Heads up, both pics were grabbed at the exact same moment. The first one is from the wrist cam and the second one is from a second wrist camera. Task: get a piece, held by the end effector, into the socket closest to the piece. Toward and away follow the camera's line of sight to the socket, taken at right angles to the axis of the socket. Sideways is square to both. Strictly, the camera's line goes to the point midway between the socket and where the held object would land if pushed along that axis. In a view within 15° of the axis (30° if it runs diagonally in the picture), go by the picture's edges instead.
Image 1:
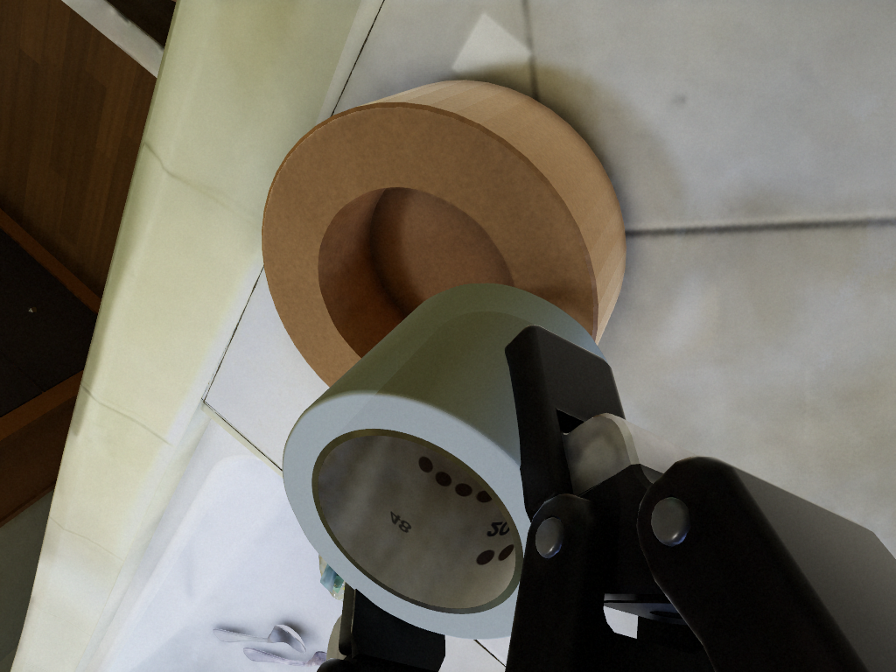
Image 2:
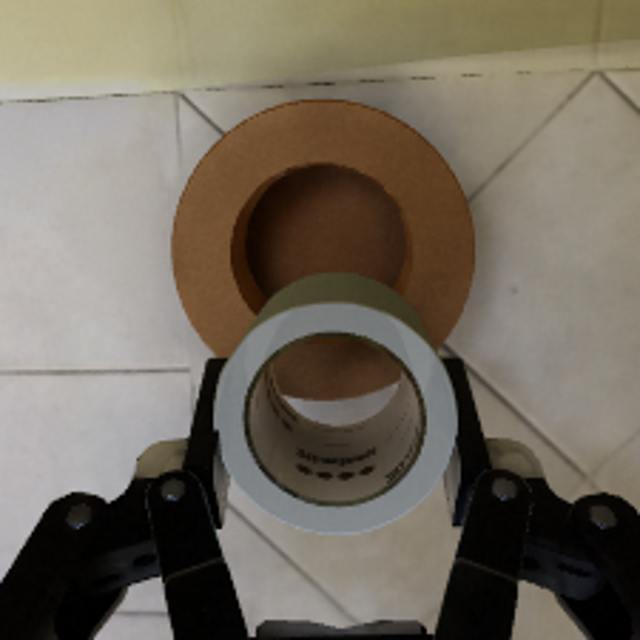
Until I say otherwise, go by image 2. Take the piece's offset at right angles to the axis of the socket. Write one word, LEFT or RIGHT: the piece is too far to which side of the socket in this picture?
RIGHT
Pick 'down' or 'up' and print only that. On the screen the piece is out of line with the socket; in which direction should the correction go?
up
